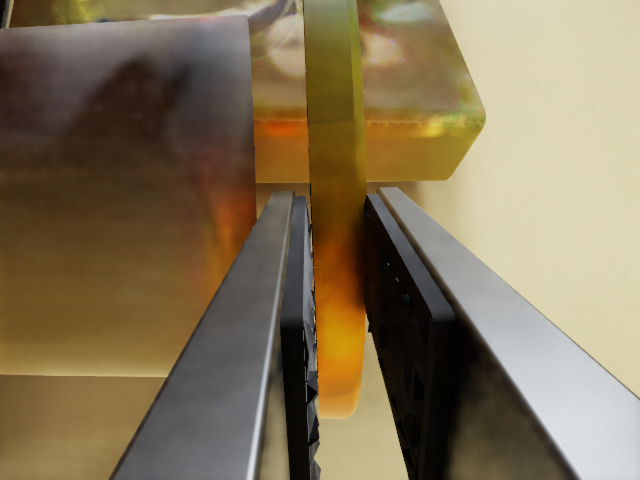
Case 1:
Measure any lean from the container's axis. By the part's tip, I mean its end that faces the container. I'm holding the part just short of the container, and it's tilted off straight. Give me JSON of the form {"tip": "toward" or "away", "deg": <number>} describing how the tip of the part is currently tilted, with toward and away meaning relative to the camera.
{"tip": "away", "deg": 8.8}
